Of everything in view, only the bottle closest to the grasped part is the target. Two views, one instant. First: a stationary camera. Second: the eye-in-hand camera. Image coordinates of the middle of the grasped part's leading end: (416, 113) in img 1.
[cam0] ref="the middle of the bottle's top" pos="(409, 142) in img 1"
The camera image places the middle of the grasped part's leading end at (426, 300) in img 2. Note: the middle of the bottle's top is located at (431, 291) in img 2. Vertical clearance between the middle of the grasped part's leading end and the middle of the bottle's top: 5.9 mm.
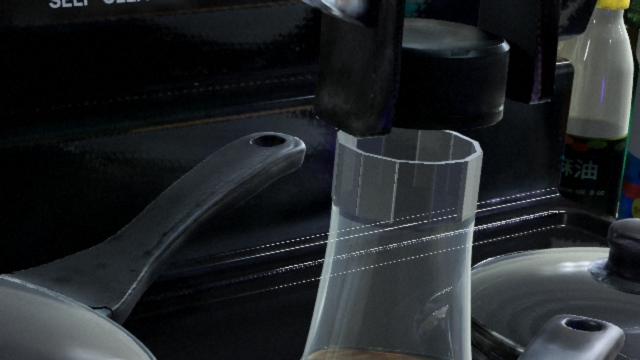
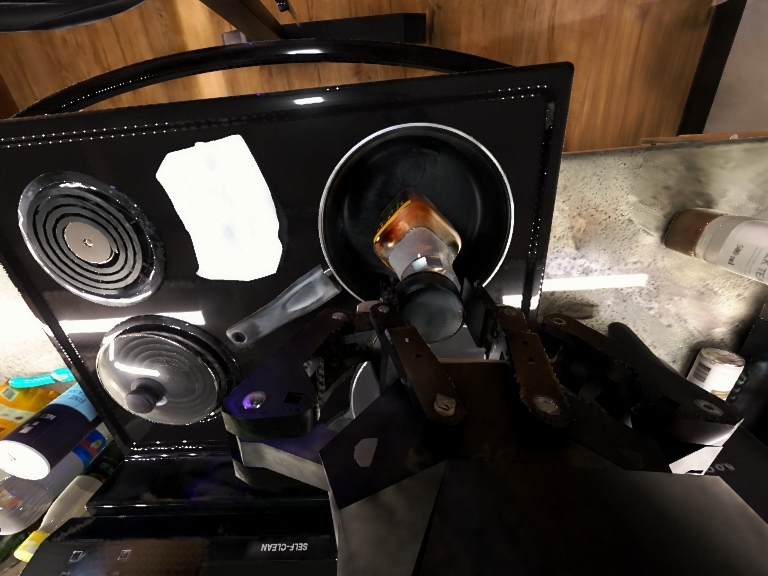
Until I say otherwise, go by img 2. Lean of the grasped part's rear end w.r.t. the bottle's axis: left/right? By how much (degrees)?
0°
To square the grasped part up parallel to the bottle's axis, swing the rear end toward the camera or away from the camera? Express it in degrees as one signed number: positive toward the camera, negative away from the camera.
1
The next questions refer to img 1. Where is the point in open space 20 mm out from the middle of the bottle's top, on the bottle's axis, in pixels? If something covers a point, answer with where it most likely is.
(418, 59)
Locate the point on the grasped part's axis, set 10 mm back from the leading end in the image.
(420, 72)
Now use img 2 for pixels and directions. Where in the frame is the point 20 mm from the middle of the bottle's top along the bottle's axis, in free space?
(436, 307)
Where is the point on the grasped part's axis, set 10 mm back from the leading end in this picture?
(428, 308)
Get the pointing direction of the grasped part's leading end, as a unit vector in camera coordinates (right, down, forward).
[0.01, -0.43, 0.90]
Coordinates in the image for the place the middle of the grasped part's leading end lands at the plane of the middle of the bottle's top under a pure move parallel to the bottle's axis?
(425, 295)
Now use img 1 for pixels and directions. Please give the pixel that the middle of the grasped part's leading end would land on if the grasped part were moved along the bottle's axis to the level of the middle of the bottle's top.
(414, 137)
